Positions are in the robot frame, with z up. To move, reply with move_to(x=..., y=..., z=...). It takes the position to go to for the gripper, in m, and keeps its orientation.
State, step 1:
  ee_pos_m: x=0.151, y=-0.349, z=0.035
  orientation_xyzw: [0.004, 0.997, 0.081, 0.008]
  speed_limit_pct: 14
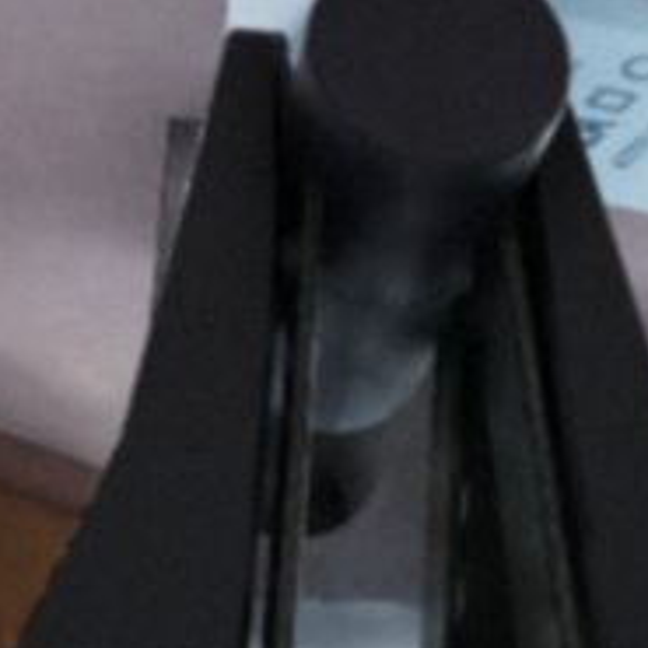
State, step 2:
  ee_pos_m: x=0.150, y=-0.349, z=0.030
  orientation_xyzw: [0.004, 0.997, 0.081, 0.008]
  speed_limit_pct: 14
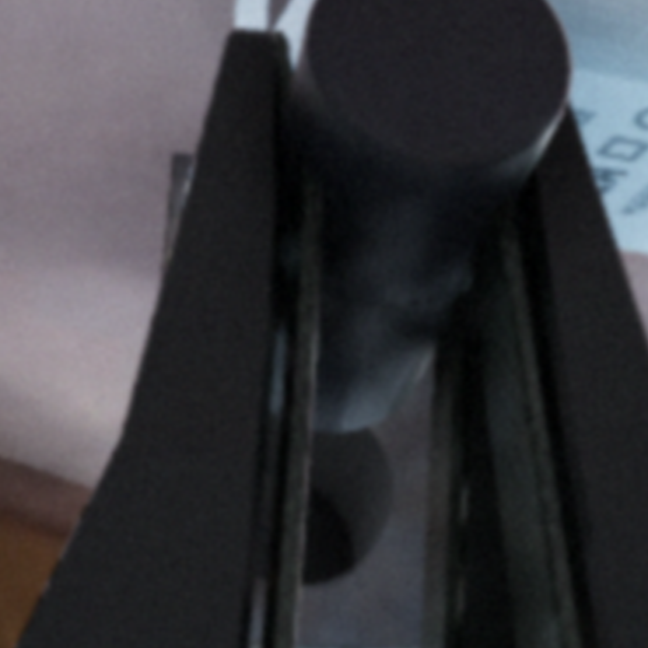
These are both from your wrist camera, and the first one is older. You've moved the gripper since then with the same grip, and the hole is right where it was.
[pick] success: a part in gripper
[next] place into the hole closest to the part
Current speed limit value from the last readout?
14%

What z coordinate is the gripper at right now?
0.030 m

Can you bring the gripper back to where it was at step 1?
move_to(x=0.151, y=-0.349, z=0.035)
